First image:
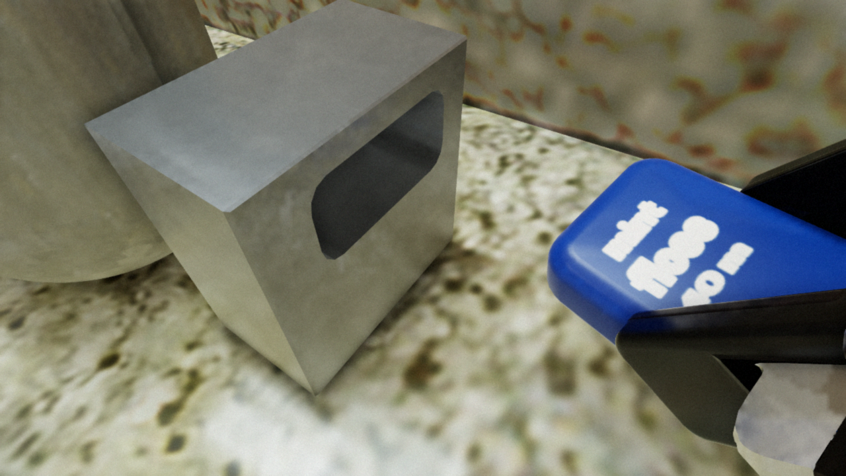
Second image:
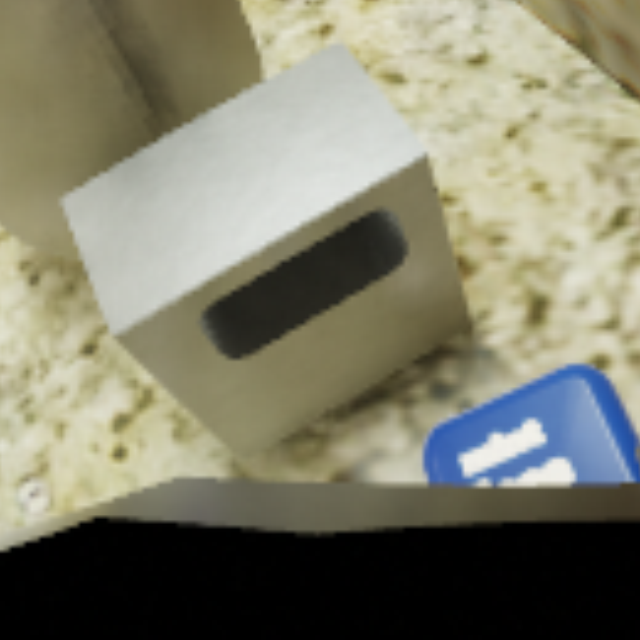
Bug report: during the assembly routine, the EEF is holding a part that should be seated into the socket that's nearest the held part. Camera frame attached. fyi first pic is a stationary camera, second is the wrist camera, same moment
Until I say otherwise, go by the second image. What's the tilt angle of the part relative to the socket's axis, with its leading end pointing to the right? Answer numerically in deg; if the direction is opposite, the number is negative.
14
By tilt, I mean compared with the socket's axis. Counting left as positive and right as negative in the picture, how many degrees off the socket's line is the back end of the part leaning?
14°
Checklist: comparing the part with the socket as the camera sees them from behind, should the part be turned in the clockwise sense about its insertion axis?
Yes
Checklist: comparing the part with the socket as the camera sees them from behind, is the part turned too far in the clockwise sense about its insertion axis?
No
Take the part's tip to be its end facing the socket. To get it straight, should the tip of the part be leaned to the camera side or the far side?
Lean it 3° to the camera side.
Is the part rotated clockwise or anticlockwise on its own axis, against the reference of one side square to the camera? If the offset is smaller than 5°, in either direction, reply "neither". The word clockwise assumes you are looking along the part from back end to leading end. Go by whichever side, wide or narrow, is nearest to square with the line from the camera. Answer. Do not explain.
anticlockwise
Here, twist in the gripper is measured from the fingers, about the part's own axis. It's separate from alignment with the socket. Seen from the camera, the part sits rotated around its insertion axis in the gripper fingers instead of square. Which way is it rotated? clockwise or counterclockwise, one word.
counterclockwise
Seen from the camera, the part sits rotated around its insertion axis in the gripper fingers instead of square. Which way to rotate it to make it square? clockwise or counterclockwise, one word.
clockwise
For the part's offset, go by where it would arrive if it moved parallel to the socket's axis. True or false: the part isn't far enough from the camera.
False
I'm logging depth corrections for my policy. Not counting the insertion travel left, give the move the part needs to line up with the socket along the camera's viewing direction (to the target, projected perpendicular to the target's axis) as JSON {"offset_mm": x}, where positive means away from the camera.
{"offset_mm": -10.0}
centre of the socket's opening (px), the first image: (388,172)
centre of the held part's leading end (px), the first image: (588,215)
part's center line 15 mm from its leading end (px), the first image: (653,255)
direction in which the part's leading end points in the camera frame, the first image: [-0.66, -0.54, 0.52]
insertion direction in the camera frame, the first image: [-0.82, -0.43, 0.38]
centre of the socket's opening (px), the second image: (307,286)
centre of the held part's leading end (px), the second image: (511,402)
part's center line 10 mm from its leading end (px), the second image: (529,450)
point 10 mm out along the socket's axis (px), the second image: (330,325)
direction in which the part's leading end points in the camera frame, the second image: [-0.29, -0.78, 0.55]
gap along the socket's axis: 38.1 mm
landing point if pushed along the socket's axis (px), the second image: (409,254)
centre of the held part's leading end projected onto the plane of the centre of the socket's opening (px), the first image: (441,152)
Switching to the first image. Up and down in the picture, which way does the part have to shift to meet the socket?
Down
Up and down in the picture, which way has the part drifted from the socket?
Up
